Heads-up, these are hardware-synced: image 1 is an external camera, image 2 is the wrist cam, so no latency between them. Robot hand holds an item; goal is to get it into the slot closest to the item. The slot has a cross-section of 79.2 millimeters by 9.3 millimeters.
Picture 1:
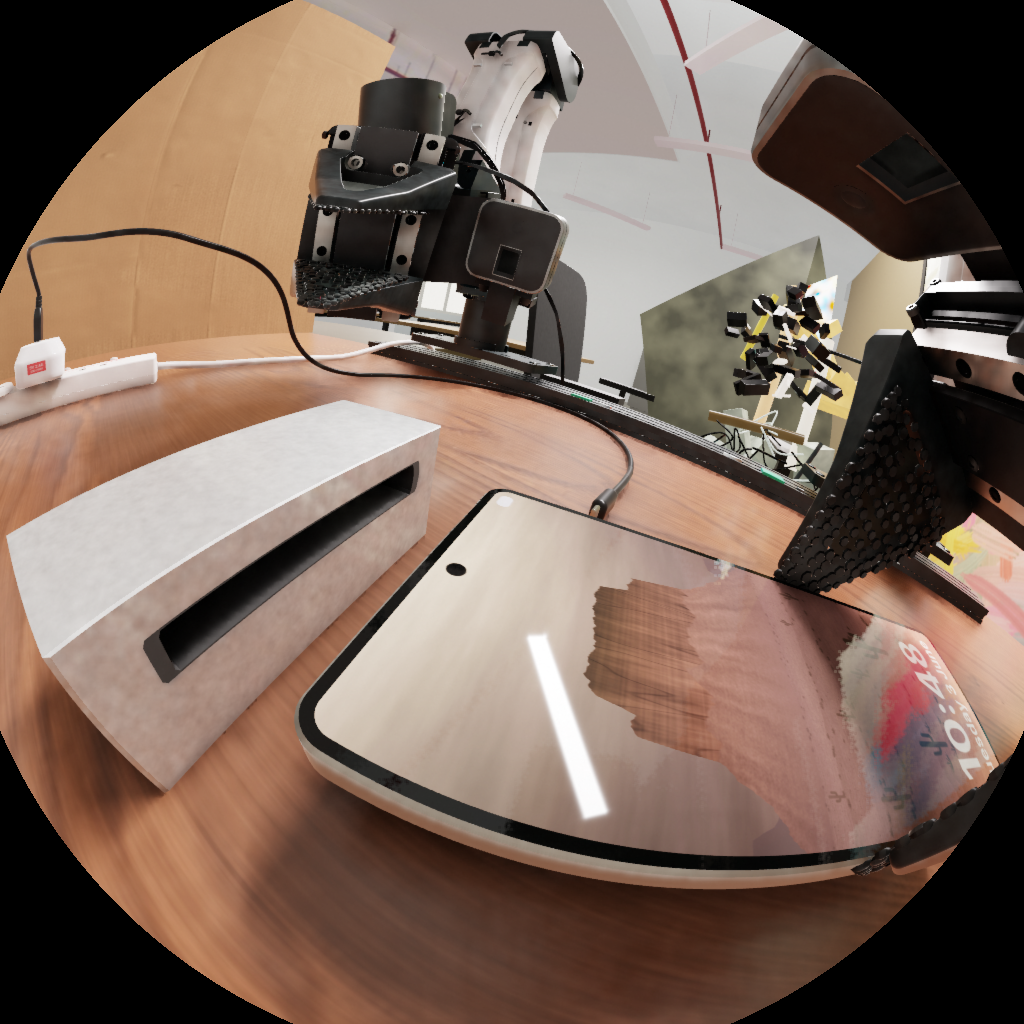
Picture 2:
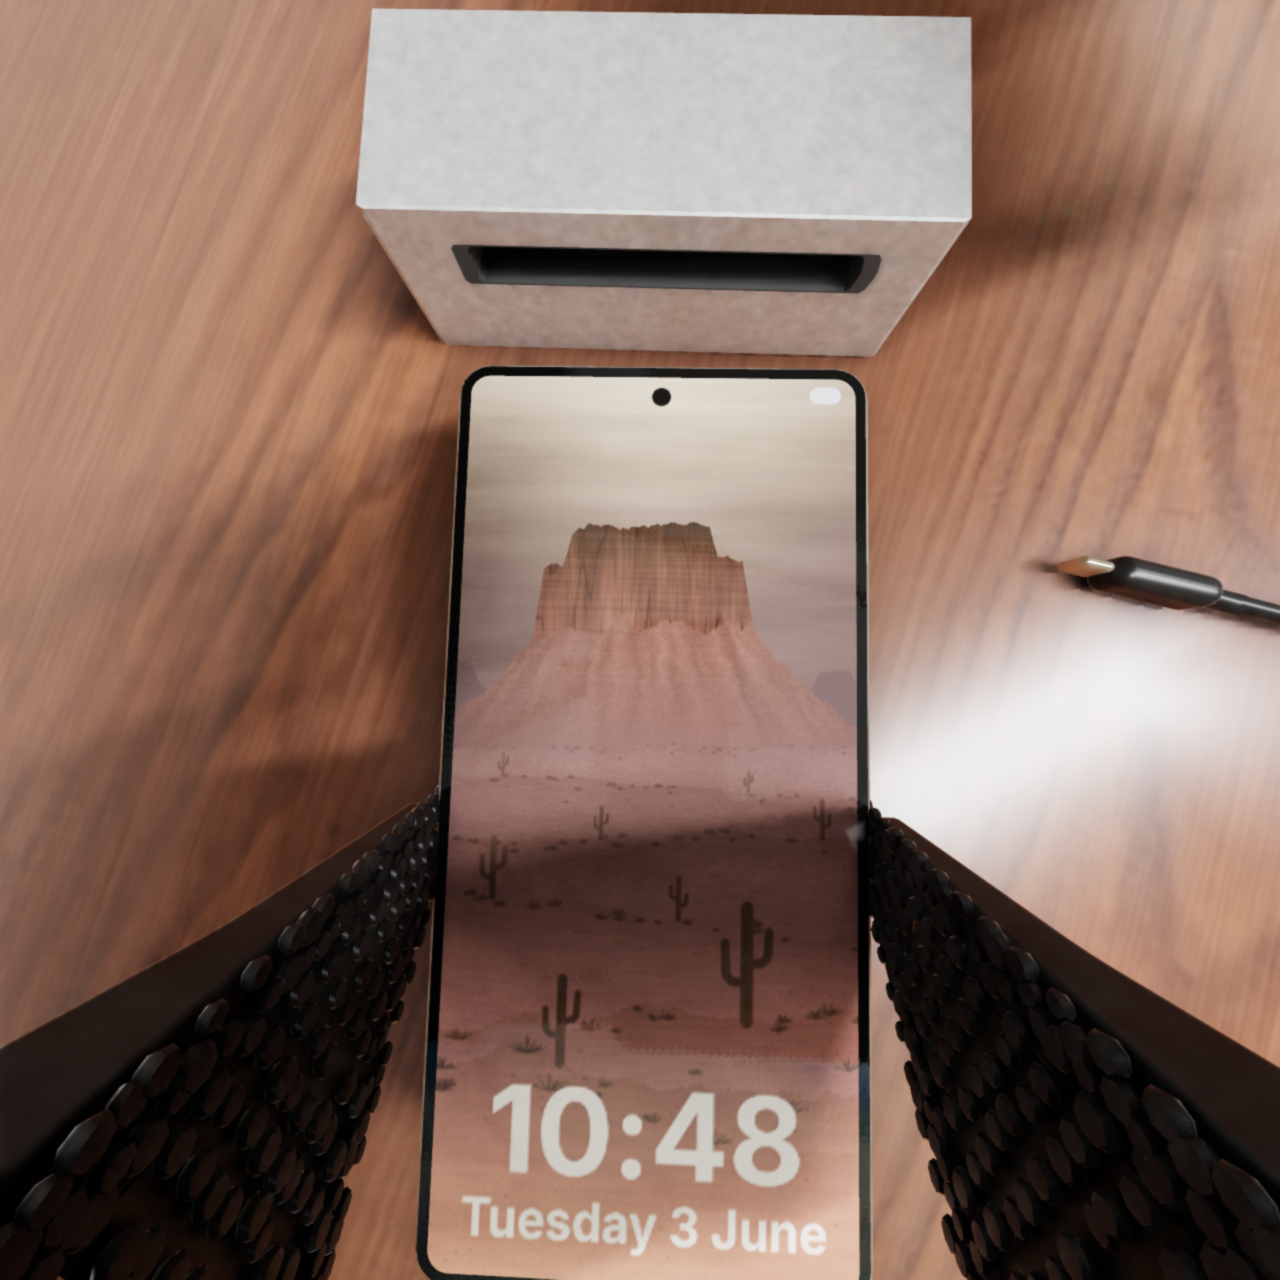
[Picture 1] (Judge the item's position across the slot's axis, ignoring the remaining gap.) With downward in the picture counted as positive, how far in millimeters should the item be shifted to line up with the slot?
+1.9 mm
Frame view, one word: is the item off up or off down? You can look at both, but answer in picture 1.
up
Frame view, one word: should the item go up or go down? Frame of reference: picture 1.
down
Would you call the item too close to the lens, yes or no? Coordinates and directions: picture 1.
Yes
